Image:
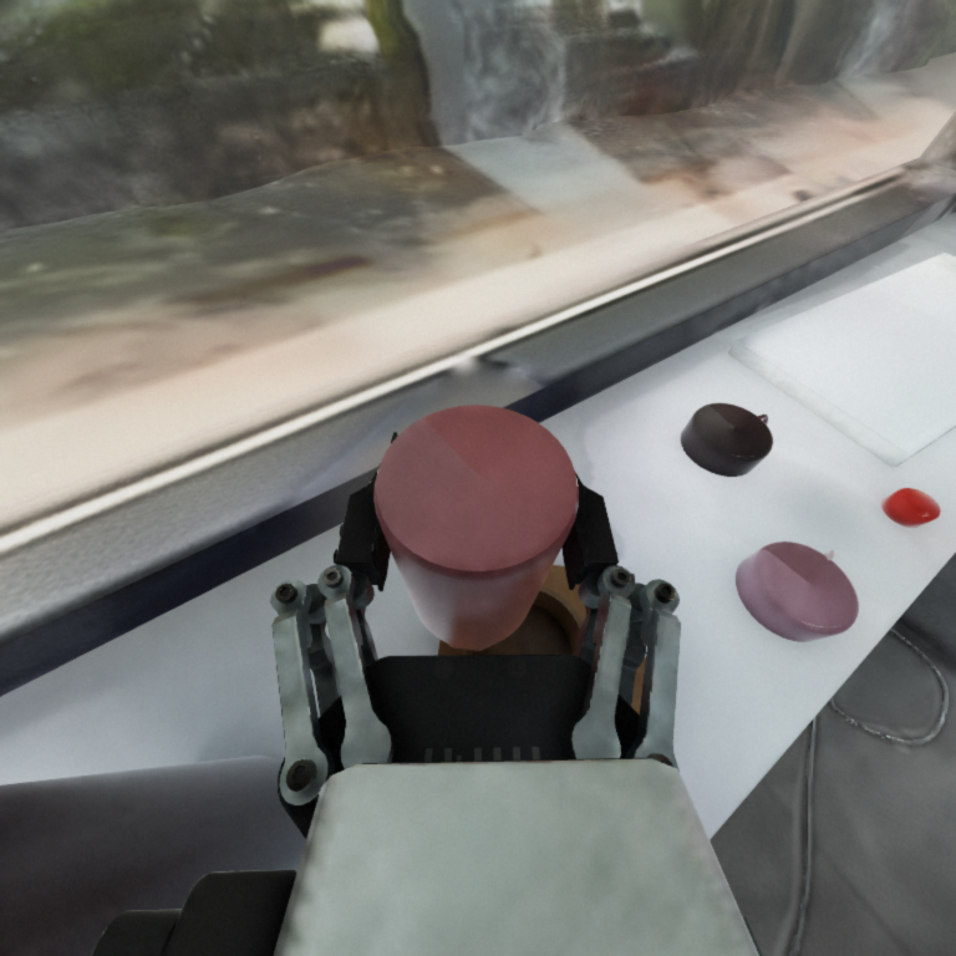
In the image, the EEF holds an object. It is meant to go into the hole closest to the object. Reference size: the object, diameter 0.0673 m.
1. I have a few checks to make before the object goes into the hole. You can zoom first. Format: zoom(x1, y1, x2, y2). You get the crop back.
zoom(300, 430, 660, 790)
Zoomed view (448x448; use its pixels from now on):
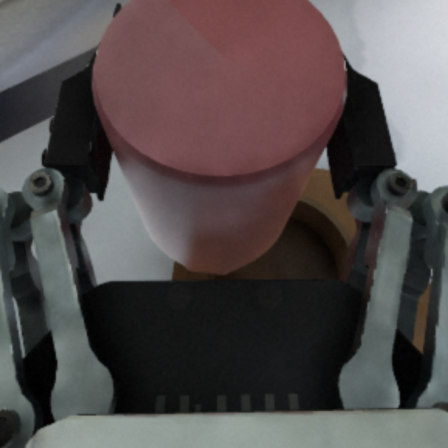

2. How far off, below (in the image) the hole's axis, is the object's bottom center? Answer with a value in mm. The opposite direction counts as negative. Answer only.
-24

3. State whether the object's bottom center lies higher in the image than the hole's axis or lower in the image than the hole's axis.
Higher
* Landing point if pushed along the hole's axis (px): [214, 216]
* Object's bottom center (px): [214, 208]

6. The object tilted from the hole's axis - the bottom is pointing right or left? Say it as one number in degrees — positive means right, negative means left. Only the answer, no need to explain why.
-1
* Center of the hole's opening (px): [283, 265]

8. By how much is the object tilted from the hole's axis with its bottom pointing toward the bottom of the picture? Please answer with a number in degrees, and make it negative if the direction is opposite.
0

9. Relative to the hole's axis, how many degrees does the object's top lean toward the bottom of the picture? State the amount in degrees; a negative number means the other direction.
0
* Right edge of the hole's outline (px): [353, 266]

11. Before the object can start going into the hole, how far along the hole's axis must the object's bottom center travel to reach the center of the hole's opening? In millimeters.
Can't tell exactly when looking along the axis: roughly 3 to 29 mm. A look from the side would settle it.
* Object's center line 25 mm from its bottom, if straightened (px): [214, 192]

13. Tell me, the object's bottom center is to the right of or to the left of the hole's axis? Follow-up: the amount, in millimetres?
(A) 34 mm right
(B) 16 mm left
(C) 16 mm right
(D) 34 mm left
D

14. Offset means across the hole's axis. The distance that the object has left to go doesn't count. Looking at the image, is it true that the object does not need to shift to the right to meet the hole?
No
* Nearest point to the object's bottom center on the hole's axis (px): [287, 260]
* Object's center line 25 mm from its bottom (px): [215, 192]
